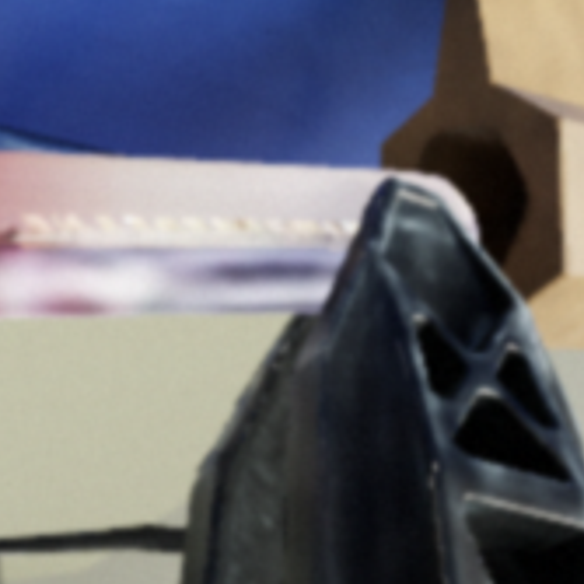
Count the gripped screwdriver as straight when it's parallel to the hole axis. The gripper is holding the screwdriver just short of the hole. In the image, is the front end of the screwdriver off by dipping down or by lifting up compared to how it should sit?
up
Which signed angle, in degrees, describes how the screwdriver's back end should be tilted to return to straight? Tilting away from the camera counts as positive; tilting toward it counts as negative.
-8°
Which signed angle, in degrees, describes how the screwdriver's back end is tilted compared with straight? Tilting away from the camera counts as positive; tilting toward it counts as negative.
+8°
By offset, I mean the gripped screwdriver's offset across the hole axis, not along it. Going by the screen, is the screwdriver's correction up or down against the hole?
The correction is up on the screen.
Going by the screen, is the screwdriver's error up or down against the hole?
The error is down on the screen.
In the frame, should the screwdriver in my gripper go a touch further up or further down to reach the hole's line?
up
